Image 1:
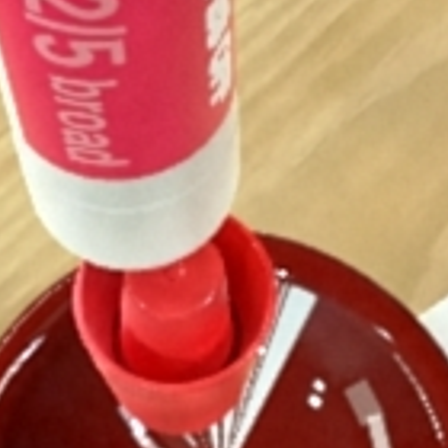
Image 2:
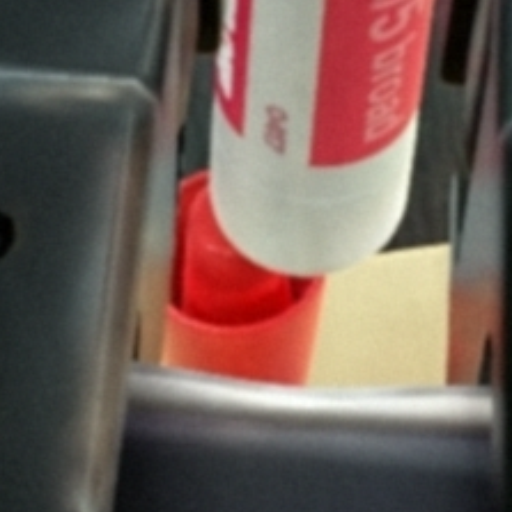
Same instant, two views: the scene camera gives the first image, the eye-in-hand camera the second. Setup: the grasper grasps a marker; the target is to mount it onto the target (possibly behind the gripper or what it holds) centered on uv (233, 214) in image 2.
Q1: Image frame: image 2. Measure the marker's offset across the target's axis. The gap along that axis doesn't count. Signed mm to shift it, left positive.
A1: 7.0 mm

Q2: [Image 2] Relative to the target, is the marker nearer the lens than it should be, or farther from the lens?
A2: Nearer

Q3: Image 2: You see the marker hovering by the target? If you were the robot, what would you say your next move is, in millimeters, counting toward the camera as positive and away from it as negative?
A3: -2.3 mm

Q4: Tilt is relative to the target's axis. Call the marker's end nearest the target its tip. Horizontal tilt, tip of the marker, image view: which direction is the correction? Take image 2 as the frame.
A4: Right
